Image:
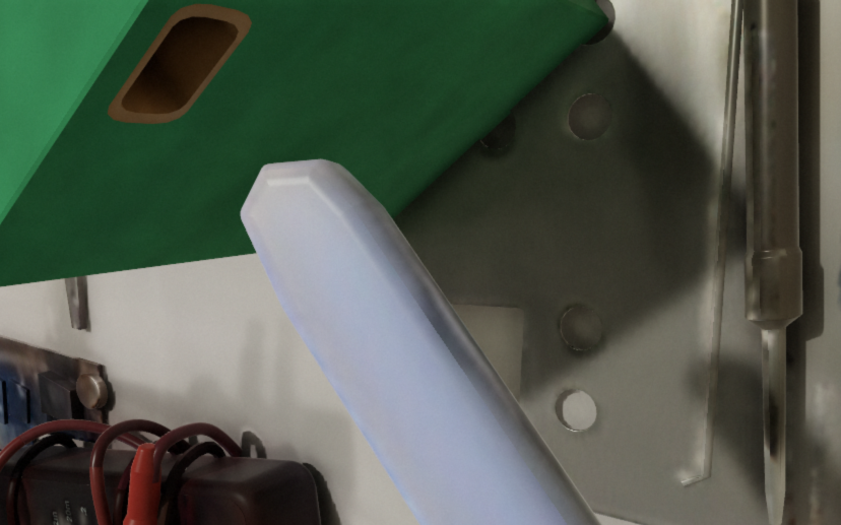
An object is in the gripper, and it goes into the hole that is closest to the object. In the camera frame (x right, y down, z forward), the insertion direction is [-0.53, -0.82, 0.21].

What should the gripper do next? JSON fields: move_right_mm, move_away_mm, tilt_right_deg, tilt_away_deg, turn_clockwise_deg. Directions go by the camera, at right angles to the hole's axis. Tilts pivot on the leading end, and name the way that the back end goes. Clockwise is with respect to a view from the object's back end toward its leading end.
{"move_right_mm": -2.3, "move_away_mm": 0.1, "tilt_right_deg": -1, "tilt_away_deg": -1, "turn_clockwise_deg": -12}
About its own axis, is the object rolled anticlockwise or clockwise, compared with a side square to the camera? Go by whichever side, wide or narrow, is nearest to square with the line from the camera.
anticlockwise
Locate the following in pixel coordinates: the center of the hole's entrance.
(179, 68)
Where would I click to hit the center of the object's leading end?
(271, 171)
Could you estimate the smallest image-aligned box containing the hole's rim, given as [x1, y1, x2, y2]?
[121, 16, 237, 113]
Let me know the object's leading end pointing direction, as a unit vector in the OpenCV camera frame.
[-0.54, -0.82, 0.20]
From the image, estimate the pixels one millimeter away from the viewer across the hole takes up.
5.3
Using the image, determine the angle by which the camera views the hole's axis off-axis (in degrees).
58
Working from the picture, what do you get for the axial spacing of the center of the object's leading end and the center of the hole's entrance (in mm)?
16
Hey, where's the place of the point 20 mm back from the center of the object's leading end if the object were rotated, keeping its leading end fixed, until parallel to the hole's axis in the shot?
(374, 329)
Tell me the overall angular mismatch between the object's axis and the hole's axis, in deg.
1
